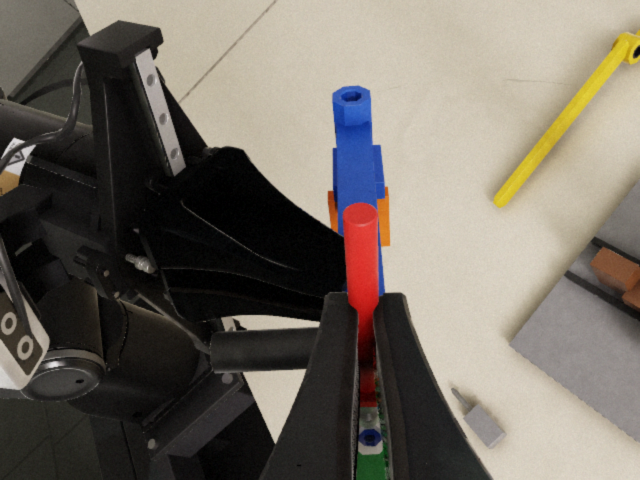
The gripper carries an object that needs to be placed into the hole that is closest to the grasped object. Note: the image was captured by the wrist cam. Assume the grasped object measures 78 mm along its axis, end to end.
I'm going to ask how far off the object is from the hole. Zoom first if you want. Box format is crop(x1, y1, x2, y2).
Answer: crop(300, 340, 420, 460)
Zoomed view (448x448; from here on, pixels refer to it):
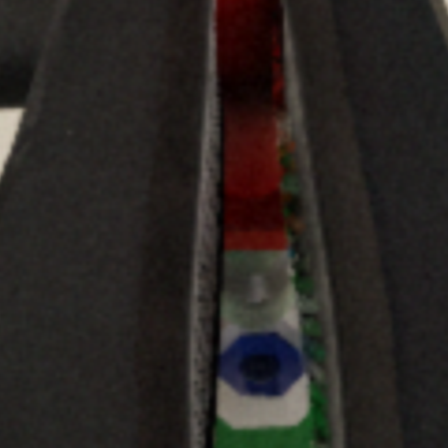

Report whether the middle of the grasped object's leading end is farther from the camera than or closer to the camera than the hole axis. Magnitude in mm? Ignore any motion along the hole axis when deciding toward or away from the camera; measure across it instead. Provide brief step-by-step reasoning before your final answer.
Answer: Leading end at (253, 313), hole at (260, 356)
Gap along the axis ≈ 3.0 mm
Pushed straight in, it lands at (255, 333)
Its miss has a component of 23.2 px farther from the camera
Scale that way ≈ 12.71 px/mm
Offset = 23.2 / 12.71 = 1.8 mm
Answer: 1.8 mm farther
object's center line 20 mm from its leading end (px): (248, 166)
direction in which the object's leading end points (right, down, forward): [0.07, 0.71, 0.70]
